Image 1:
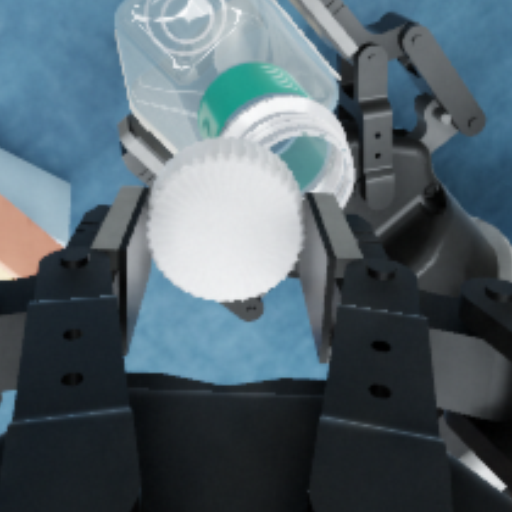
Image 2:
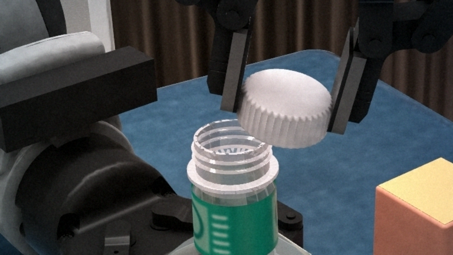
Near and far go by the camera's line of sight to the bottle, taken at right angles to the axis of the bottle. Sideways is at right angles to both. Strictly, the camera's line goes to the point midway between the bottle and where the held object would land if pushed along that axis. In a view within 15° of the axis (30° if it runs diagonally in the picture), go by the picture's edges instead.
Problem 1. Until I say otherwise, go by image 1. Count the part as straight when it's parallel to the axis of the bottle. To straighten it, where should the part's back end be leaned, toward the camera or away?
It should be leaned away from the camera.
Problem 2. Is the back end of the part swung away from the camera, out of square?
No
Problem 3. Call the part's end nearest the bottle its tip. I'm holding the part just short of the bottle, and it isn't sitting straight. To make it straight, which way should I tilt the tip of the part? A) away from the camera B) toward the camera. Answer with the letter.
B
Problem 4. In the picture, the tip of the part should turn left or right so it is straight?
left
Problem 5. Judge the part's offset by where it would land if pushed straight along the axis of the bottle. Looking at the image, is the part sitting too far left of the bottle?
Yes
